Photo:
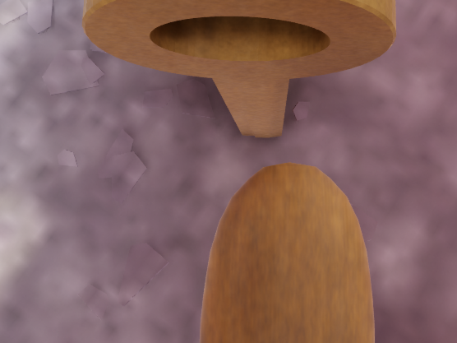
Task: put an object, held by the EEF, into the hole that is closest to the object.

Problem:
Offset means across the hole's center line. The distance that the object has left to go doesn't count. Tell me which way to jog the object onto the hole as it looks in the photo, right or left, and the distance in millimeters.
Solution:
Left, 9 millimeters

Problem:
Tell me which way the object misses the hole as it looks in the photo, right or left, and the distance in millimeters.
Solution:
Right, 9 millimeters

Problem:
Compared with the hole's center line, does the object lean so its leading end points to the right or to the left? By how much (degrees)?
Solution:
1° left

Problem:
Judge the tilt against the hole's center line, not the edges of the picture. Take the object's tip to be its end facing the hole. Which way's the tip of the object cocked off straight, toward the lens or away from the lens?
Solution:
Toward

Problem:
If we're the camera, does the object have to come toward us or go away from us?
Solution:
toward us

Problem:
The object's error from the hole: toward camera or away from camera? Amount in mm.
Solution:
Away from camera, 4 mm.
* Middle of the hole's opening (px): [240, 40]
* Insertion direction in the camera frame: [0.01, -0.96, 0.29]
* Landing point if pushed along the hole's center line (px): [292, 47]
